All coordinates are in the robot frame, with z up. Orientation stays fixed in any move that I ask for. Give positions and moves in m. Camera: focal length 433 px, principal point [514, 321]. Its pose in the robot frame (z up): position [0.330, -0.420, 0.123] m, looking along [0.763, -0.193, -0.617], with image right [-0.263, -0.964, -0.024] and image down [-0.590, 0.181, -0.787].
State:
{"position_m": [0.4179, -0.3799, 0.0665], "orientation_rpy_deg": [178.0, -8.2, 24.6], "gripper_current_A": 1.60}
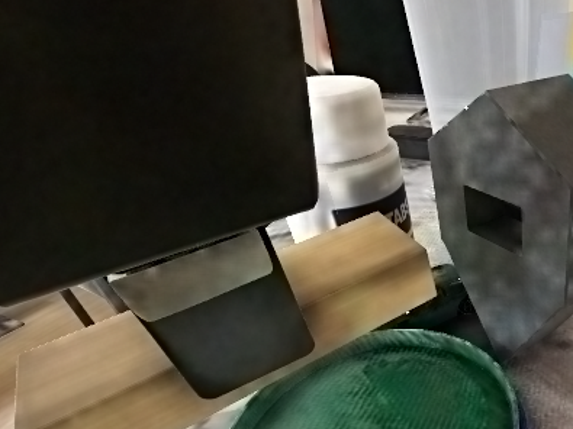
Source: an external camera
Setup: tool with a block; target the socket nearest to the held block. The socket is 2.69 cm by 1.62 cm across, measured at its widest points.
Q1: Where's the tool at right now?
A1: [0.4179, -0.3799, 0.0665]
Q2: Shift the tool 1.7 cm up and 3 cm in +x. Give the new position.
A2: [0.4479, -0.3799, 0.0835]
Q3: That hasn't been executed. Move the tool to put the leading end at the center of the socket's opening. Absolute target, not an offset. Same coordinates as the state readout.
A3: [0.4382, -0.4070, 0.0627]
